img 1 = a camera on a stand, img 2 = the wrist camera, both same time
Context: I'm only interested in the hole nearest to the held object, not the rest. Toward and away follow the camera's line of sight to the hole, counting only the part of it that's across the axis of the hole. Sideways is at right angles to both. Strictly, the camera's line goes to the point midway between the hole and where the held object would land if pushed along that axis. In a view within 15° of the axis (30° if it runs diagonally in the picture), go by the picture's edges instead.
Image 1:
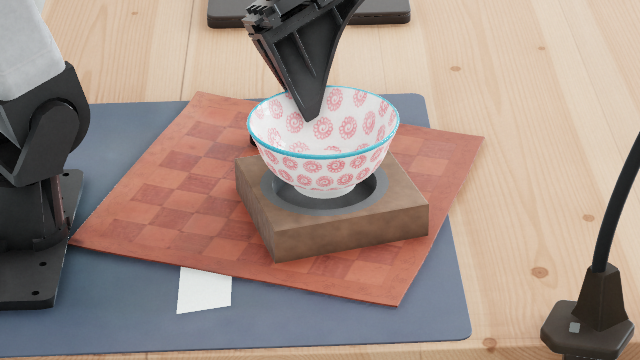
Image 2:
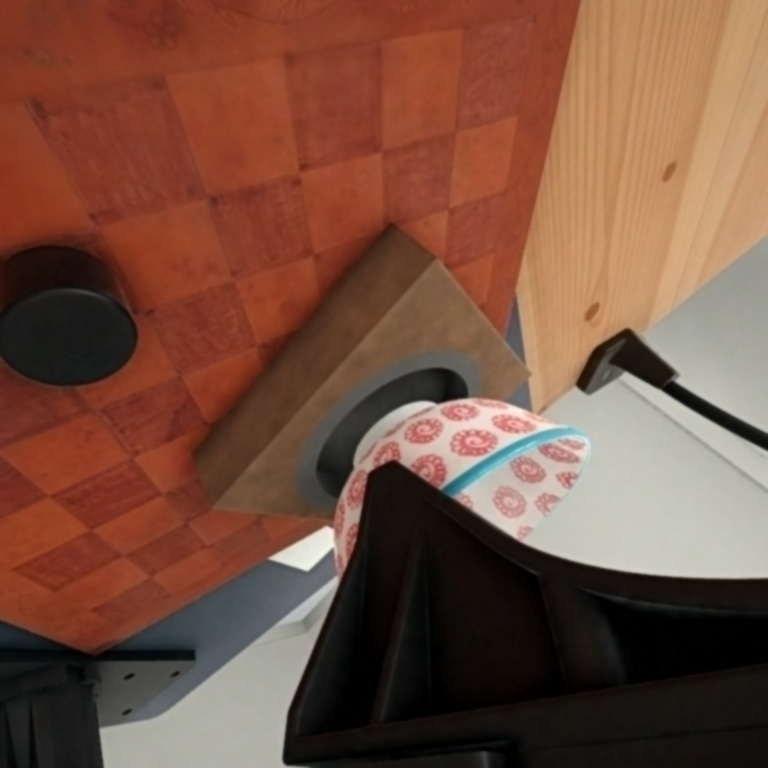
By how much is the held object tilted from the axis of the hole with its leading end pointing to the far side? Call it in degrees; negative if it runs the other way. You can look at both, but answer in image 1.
0
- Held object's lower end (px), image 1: (324, 183)
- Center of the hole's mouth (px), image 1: (324, 182)
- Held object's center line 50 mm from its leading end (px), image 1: (323, 128)
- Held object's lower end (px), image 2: (398, 439)
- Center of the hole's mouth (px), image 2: (397, 438)
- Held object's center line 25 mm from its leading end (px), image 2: (428, 479)
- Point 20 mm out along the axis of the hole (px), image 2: (421, 469)
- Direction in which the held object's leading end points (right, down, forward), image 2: [-0.51, -0.63, 0.59]
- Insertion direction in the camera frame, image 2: [-0.52, -0.62, 0.59]
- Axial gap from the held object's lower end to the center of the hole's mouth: 0.3 mm
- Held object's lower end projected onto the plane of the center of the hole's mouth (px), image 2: (398, 439)
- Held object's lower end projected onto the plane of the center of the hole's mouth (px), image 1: (324, 183)
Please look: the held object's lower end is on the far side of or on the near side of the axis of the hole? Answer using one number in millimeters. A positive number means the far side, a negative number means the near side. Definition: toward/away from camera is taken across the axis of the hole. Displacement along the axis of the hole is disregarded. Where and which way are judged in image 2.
1.4
